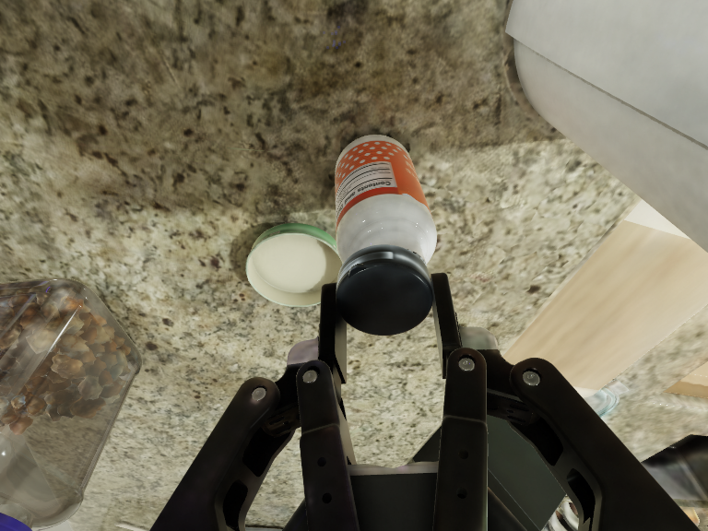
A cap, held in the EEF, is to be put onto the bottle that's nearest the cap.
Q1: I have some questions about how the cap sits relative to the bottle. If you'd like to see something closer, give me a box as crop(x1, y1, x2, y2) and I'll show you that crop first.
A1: crop(320, 220, 460, 360)
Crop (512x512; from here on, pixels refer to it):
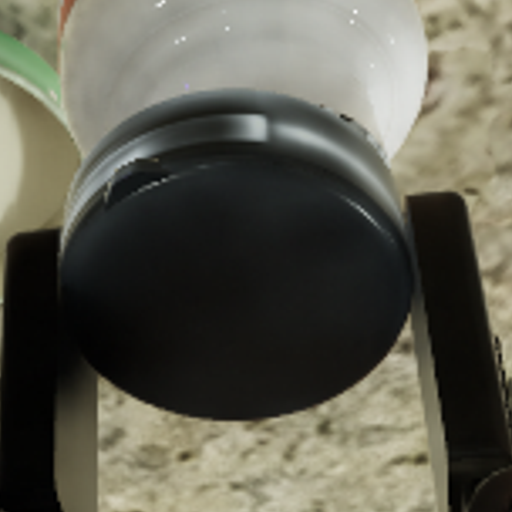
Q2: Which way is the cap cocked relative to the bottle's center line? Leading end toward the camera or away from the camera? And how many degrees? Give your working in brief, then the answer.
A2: If it were straight, the cap would be seen about 44° from end-on
It's seen about 39° from end-on
Its rear end leans 44 - 39 = 5° toward the camera, so its leading end points away from the camera
Final answer: Away, 5°
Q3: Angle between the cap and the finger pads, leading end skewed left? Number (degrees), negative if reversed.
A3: 0
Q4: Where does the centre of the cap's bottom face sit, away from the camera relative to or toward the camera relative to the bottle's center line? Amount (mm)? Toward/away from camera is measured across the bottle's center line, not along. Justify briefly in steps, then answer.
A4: Leading end at (231, 225), bottle at (265, 200)
Gap along the axis ≈ 5.8 mm
Pushed straight on, it lands at (226, 193)
Its miss has a component of 13.4 px toward the camera
Scale that way ≈ 5.97 px/mm
Offset = 13.4 / 5.97 = 2.2 mm
Final answer: Toward, 2.2 mm
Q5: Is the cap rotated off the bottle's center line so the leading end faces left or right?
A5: Right
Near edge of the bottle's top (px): (249, 101)
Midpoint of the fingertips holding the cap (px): (236, 260)
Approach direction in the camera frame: [-0.05, -0.65, 0.76]
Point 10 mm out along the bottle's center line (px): (275, 257)
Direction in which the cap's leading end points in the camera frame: [0.04, -0.60, 0.80]
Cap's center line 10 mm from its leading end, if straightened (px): (241, 285)
